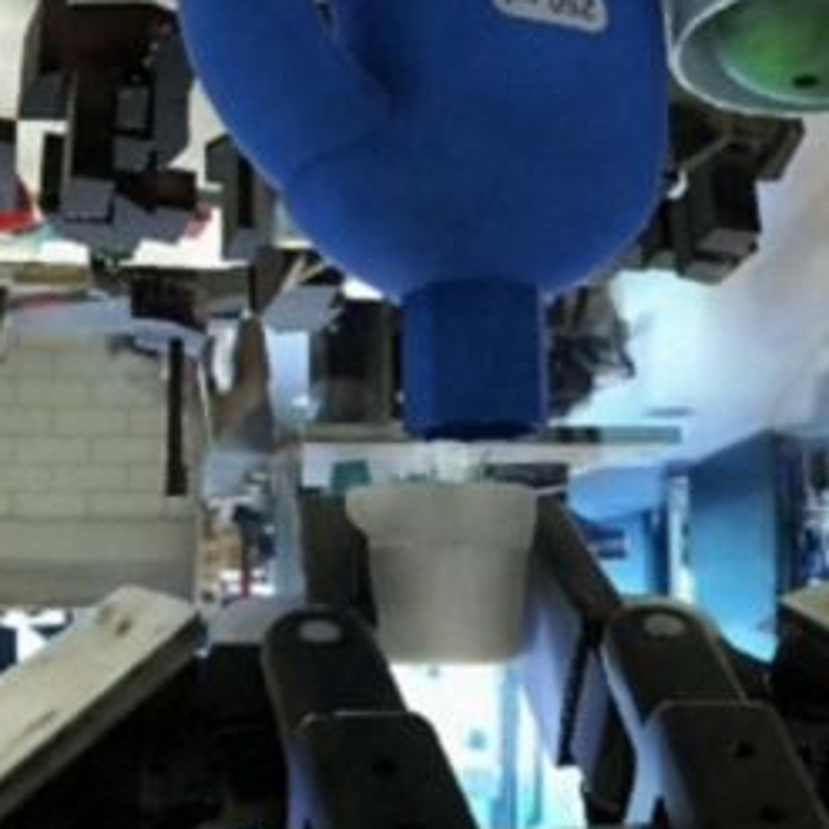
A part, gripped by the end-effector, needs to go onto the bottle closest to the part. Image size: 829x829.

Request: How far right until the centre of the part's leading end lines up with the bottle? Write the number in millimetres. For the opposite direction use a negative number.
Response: 5.0
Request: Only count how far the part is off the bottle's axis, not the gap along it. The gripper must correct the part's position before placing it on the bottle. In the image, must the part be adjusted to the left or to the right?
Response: To the right
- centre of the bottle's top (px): [477, 431]
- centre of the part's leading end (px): [440, 490]
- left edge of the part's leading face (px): [346, 490]
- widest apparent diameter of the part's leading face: 189 px
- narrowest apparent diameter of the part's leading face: 20 px
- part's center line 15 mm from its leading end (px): [439, 603]
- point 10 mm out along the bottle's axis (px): [477, 505]
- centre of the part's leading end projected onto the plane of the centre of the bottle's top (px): [440, 431]
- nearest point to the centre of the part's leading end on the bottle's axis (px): [477, 490]
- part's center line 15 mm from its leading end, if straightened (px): [440, 603]
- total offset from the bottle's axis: 5.0 mm
